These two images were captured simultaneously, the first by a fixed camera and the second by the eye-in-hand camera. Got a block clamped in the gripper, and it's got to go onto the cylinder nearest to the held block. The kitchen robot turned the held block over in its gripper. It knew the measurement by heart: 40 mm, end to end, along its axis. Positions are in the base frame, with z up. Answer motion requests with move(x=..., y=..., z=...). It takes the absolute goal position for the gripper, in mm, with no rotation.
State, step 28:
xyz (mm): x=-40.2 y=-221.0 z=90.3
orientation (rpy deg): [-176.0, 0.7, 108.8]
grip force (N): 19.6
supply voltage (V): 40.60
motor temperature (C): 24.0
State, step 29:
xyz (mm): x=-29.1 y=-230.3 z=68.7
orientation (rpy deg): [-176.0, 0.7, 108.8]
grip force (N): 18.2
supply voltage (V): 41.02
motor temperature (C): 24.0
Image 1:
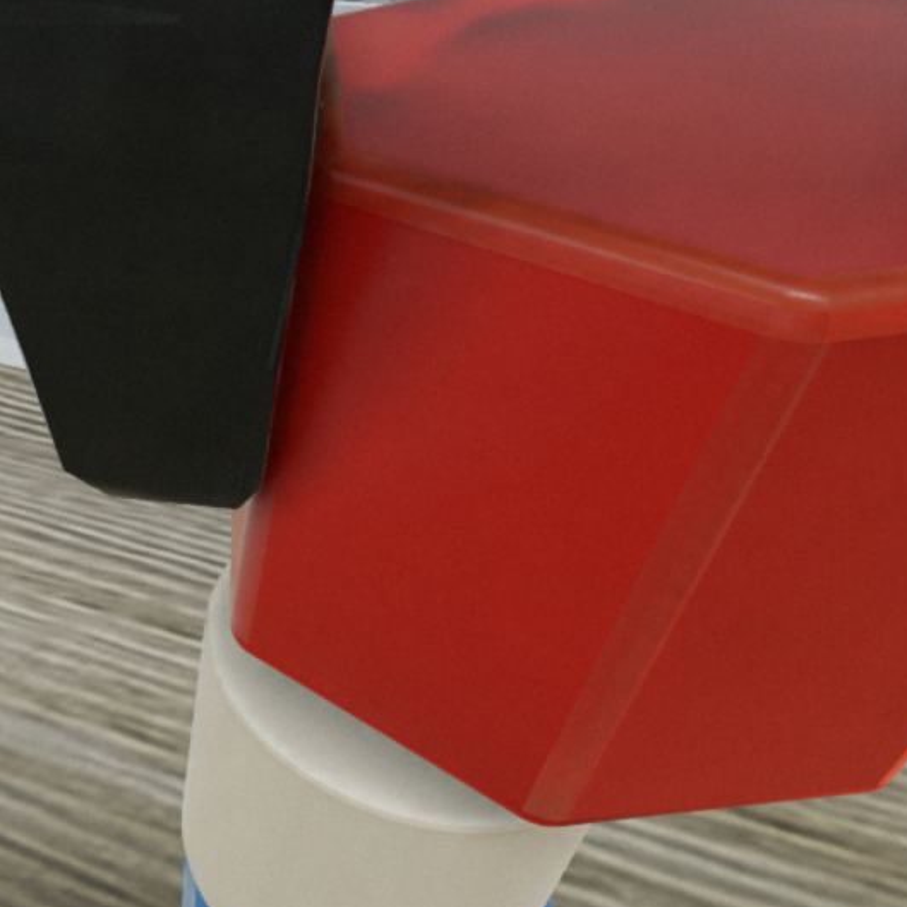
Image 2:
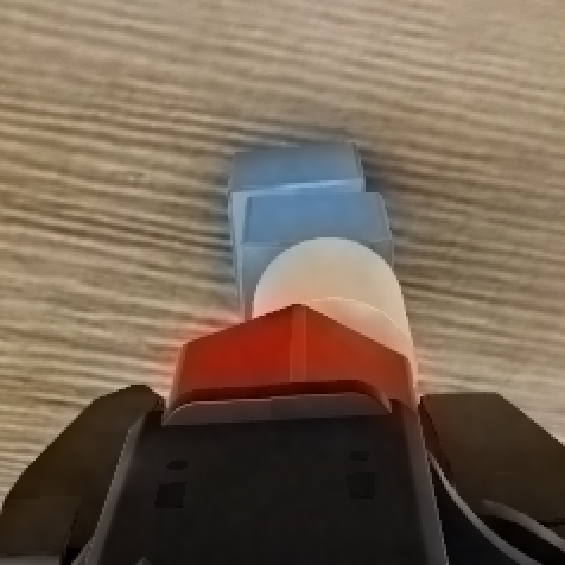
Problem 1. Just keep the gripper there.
move(x=-29.1, y=-230.3, z=68.7)

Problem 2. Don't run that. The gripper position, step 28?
x=-40.2 y=-221.0 z=90.3

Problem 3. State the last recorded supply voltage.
41.02 V

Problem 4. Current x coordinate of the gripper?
-29.1
